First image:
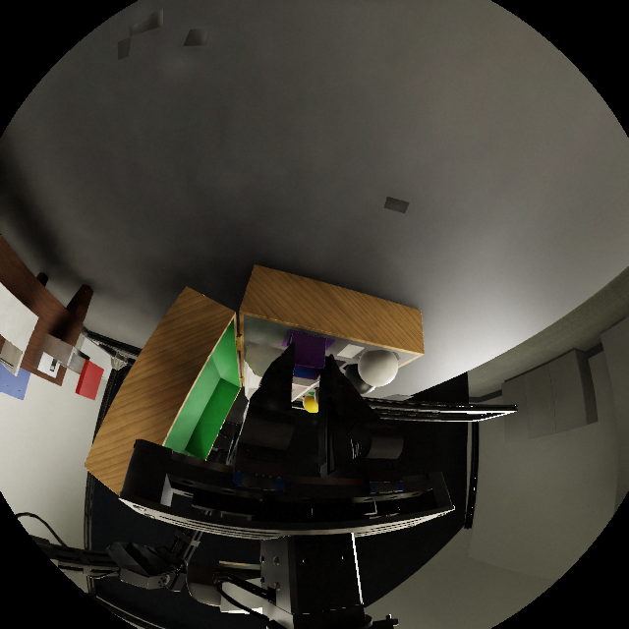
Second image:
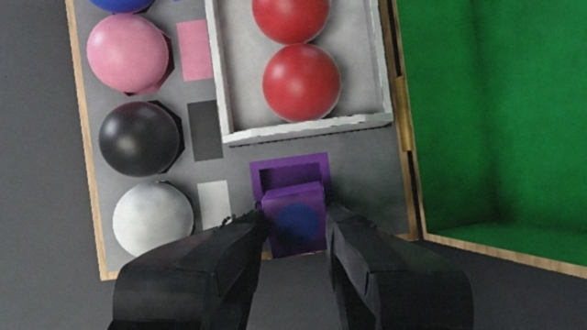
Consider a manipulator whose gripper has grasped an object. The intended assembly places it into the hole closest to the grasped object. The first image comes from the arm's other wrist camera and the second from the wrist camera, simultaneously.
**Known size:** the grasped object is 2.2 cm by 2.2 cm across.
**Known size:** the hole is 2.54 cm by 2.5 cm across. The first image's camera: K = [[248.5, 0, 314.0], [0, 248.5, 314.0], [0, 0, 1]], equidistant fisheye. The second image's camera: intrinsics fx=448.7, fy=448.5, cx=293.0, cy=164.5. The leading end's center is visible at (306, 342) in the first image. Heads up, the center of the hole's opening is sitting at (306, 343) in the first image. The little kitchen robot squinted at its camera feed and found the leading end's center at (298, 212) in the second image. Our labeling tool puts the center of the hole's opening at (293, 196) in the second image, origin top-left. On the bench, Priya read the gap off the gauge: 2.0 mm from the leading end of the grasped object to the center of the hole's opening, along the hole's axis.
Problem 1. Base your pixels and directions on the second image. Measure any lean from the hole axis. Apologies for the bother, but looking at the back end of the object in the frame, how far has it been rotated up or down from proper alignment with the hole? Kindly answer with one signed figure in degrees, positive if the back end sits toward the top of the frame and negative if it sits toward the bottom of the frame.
-5°
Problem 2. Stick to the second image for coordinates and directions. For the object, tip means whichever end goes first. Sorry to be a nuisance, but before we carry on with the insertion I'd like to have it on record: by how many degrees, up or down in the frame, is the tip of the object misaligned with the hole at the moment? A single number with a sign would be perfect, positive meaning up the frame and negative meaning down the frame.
+5°
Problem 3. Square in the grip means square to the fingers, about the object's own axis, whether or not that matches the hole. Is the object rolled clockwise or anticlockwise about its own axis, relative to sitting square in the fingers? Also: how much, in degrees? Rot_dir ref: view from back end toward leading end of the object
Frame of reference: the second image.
anticlockwise, 11 degrees
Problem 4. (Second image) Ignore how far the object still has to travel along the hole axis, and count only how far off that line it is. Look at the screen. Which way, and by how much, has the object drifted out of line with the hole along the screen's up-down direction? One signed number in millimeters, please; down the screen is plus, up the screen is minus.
+6 mm
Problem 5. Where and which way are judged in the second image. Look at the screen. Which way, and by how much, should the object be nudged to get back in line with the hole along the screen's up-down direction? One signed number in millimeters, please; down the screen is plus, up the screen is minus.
-6 mm
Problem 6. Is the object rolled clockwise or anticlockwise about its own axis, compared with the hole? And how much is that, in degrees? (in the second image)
anticlockwise, 4 degrees
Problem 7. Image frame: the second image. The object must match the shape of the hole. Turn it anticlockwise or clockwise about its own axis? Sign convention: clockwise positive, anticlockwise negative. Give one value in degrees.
4
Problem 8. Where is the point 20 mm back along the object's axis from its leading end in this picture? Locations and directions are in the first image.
(303, 369)
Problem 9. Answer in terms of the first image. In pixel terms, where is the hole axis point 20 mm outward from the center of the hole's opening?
(302, 370)
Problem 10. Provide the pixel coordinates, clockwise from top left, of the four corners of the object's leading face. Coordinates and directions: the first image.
(293, 331), (326, 337), (319, 351), (288, 346)
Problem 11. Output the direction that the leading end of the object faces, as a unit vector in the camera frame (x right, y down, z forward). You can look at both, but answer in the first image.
[0.09, -0.82, 0.57]
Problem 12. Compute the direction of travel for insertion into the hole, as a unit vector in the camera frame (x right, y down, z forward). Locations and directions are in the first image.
[0.13, -0.86, 0.49]
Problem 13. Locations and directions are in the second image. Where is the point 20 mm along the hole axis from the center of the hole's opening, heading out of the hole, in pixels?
(292, 199)
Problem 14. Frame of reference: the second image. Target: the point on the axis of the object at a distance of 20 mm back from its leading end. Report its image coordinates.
(297, 223)
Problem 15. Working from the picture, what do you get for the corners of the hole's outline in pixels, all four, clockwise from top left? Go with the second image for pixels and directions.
(258, 169), (320, 162), (327, 223), (265, 230)
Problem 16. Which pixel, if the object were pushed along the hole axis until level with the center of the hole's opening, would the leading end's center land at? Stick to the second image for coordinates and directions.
(298, 211)
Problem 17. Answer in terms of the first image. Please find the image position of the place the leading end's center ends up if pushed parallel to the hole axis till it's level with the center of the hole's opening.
(307, 339)
